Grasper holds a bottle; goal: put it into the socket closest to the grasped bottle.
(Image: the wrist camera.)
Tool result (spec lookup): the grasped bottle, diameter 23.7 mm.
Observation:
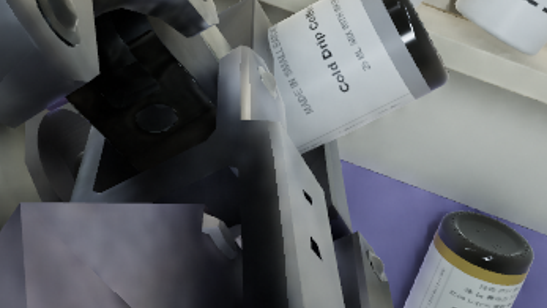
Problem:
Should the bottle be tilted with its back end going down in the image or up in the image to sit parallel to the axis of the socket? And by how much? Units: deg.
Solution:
0 deg
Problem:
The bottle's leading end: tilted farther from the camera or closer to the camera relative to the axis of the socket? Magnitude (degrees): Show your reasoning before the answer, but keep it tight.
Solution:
Leading end at (98, 188)
50 mm back along its center line: (319, 74)
If it were straight, that would be at (312, 80)
The difference has a component of 12.1 px farther from the camera
At about 1.64 px/mm, that's 12.1 / 1.64 = 7.4 mm
Its back end leans asin(7.4 / 50) = 9° that way, so its leading end points closer to the camera
Answer: Closer, 9 deg
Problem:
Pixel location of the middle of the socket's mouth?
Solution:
(80, 163)
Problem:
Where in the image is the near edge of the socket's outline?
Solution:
(47, 179)
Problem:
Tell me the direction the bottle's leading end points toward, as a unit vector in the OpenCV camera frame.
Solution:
[-0.84, 0.45, 0.31]
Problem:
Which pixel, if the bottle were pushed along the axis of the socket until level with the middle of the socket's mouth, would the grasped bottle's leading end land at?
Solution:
(93, 190)
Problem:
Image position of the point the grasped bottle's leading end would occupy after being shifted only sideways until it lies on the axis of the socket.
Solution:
(85, 160)
